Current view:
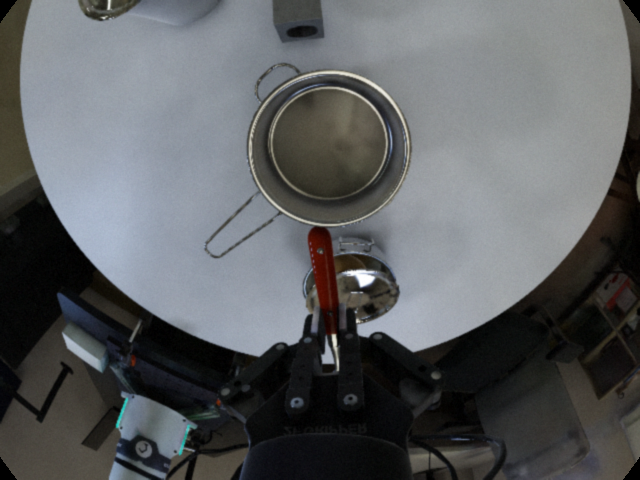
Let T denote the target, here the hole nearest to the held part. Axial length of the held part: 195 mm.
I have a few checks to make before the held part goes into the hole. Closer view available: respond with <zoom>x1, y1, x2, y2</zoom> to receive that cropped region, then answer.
<zoom>110, 0, 460, 350</zoom>
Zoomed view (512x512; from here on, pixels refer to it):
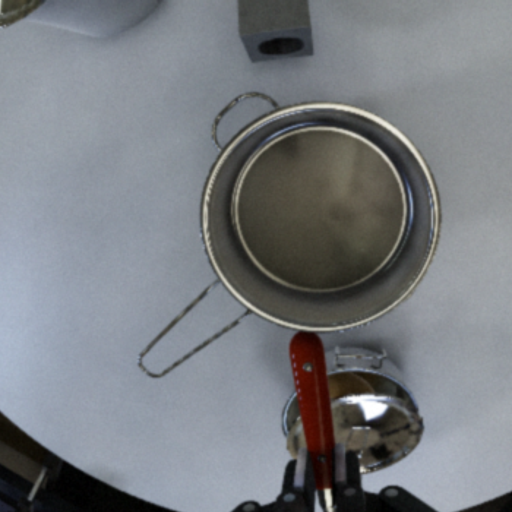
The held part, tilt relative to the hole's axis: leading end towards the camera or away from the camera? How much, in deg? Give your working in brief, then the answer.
Leading end at [303, 330]
50 mm back along its center line: [317, 423]
If it were straight, that would be at [311, 422]
The difference has a component of 2.6 px towards the camera
At about 0.78 px/mm, that's 2.6 / 0.78 = 3.3 mm
Its rear end leans asin(3.3 / 50) = 4° that way, so its leading end points away from the camera
Answer: 4° away
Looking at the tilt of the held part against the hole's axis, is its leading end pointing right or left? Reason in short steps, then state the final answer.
Leading end at [303, 330]
50 mm back along its center line: [317, 423]
If it were straight, that would be at [311, 422]
The difference has a component of 6.1 px right
At about 1.89 px/mm, that's 6.1 / 1.89 = 3.2 mm
Its rear end leans asin(3.2 / 50) = 4° that way, so its leading end points left
Answer: Left
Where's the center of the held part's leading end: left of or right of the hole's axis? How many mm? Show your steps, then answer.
Leading end at [303, 330], hole at [281, 46]
Gap along the axis ≈ 143.0 mm
Pushed straight in, it lands at [280, 58]
Its miss has a component of 1.8 px left
Scale that way ≈ 2.03 px/mm
Offset = 1.8 / 2.03 = 0.9 mm
Answer: 0.9 mm left
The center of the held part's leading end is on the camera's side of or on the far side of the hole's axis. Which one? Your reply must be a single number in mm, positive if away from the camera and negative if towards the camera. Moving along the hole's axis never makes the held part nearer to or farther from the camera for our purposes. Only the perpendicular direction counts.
13.1
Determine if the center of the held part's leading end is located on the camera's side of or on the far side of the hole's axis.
Far side
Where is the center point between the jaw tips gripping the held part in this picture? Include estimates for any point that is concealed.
[324, 457]
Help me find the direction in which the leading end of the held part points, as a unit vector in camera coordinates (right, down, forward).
[-0.15, -0.97, -0.18]
